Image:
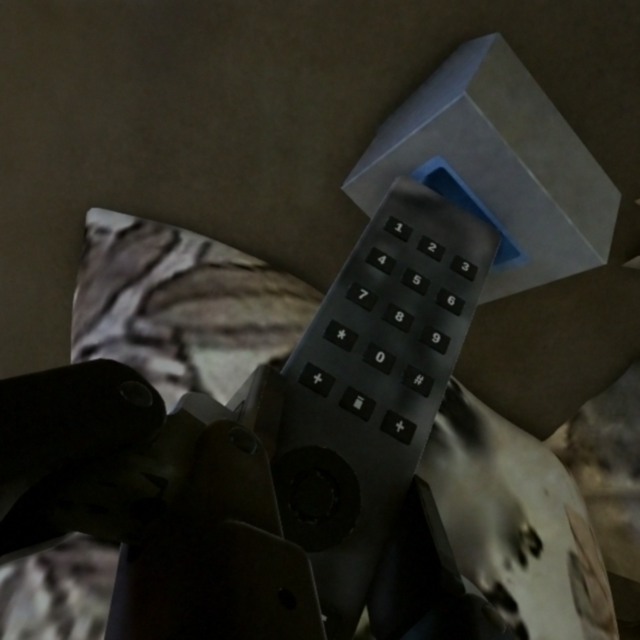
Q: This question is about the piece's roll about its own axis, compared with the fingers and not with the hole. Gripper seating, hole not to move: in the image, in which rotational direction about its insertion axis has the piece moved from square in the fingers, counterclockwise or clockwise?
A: Counterclockwise

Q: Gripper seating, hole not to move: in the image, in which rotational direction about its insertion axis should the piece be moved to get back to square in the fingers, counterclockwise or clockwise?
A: Clockwise

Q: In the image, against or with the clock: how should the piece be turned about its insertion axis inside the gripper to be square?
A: with the clock

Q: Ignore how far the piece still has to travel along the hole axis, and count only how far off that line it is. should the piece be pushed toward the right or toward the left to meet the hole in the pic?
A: toward the right

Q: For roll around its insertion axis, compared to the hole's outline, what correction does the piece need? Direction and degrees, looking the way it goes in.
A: Clockwise 19°

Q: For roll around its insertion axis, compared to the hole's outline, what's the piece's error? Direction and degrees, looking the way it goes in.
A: Counterclockwise 19°
